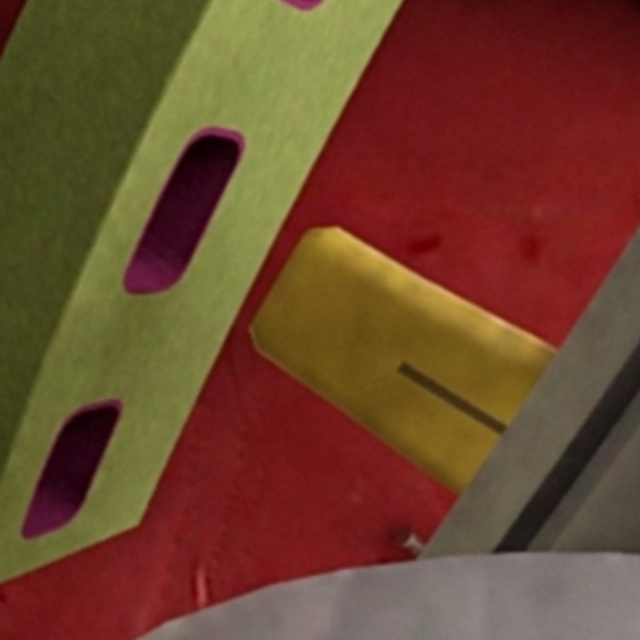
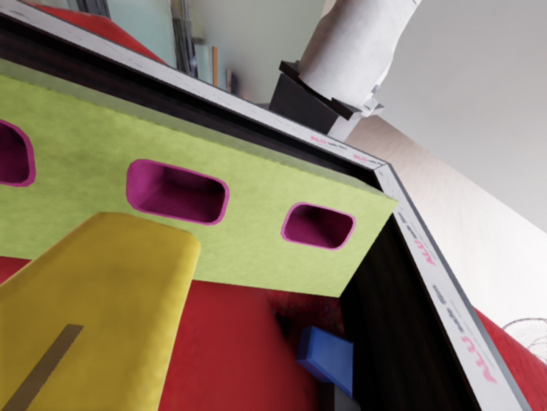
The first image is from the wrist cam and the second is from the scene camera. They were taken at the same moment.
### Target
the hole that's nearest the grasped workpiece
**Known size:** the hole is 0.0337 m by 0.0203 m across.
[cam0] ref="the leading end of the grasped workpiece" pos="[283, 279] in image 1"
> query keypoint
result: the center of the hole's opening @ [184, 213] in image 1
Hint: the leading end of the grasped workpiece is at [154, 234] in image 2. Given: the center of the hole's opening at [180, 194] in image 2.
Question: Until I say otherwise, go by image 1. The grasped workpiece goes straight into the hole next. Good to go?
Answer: No. Swing the grasped workpiece's back end 12° toward the camera, pivoting on its leading end. Twist it 6° counterclockwise, as seen from its back end. Move the grasped workpiece 2.6 mm toward the camera. Then slide it straight in.
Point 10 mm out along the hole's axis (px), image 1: [221, 239]
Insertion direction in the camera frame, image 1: [-0.84, -0.50, 0.22]
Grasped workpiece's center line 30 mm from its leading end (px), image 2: [67, 365]
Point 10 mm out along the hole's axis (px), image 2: [172, 205]
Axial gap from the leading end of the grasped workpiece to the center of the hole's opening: 24.2 mm
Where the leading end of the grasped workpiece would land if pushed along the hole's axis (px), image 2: [178, 200]
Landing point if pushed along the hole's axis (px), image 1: [190, 214]
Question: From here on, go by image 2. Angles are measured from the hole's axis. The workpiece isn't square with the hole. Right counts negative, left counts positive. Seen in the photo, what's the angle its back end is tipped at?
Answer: 6°
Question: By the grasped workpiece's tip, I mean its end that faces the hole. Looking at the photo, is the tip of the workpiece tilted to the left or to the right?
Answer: To the right.
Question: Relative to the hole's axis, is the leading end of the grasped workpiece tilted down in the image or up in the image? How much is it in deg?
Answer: Up, 10°
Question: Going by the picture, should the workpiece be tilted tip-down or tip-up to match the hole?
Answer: tip-down
